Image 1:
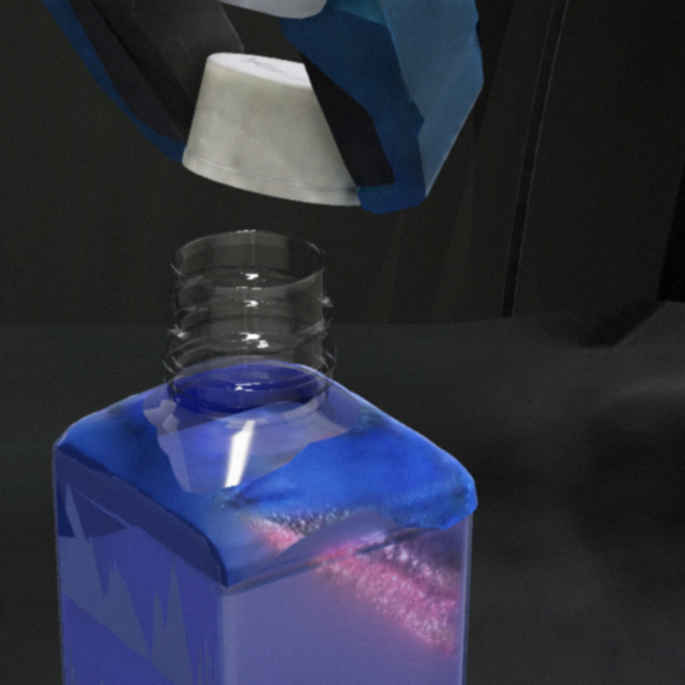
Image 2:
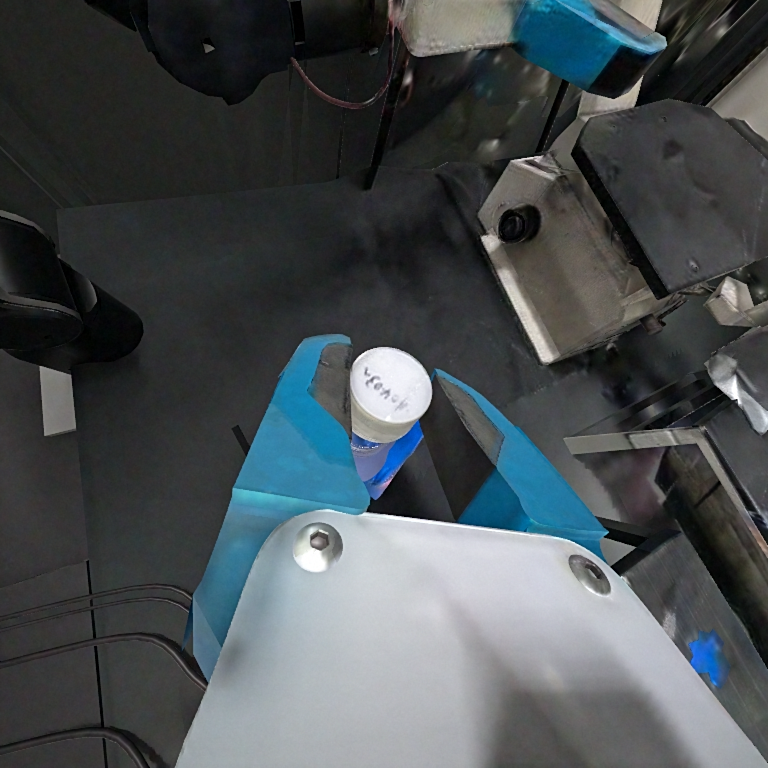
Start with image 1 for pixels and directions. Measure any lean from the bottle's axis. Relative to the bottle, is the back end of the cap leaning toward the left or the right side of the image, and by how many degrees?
Toward the right side, 11.5 degrees
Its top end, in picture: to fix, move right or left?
left
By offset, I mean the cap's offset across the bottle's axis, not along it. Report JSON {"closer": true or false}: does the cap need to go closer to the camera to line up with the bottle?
{"closer": true}
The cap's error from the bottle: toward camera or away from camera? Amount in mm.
Away from camera, 4.1 mm.
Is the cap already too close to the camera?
No
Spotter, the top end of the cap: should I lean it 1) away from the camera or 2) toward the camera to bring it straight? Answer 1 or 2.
2
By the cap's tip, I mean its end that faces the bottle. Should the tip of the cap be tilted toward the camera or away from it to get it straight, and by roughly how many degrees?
Away from the camera, 11.3°
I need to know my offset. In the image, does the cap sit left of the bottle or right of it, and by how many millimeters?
Right of it, 6.0 mm
